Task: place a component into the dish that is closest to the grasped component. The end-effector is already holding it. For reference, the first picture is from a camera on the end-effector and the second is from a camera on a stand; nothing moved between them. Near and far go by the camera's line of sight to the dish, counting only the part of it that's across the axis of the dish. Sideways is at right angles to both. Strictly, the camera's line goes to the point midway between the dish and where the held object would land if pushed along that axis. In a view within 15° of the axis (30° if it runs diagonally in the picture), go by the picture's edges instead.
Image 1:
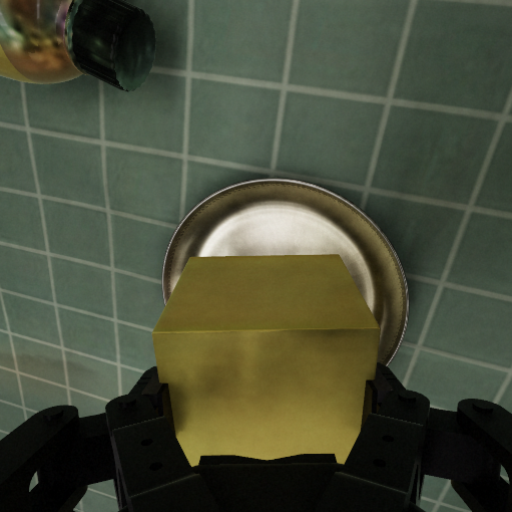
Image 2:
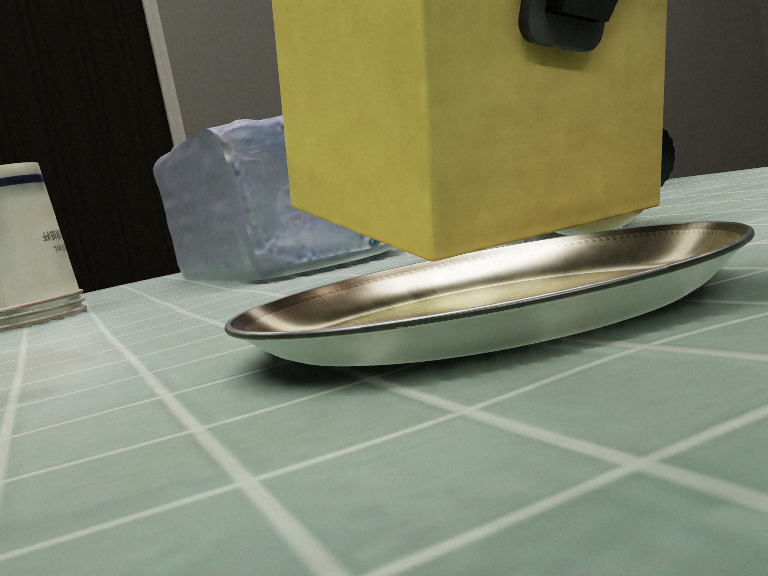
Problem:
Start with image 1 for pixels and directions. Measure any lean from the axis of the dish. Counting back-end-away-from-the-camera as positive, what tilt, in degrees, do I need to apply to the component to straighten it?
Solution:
6 degrees

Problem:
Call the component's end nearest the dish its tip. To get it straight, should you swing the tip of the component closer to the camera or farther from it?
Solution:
closer
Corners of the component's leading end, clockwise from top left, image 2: [290, 207], [490, 168], [661, 206], [431, 264]
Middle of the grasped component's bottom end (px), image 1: [264, 320]

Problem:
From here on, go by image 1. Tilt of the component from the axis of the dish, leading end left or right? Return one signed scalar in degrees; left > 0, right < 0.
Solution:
13
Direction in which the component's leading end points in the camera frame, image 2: [0.06, 0.94, 0.32]
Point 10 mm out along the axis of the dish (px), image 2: [472, 236]
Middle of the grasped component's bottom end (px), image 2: [466, 207]
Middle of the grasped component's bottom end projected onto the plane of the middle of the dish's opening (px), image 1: [272, 305]
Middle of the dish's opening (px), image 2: [479, 273]
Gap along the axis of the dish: 18.0 mm
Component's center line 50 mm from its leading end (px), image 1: [266, 383]

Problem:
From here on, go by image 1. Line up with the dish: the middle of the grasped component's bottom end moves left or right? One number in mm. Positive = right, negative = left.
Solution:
1.4

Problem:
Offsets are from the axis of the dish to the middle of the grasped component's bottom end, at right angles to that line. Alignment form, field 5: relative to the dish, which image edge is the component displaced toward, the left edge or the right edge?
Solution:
Left edge
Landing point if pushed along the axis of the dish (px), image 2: [478, 272]
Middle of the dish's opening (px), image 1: [275, 306]
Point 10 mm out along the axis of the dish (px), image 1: [270, 314]
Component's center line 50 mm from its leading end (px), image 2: [460, 13]

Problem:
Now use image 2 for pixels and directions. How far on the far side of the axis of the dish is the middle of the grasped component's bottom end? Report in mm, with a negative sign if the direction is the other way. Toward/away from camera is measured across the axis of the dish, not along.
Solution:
1.4
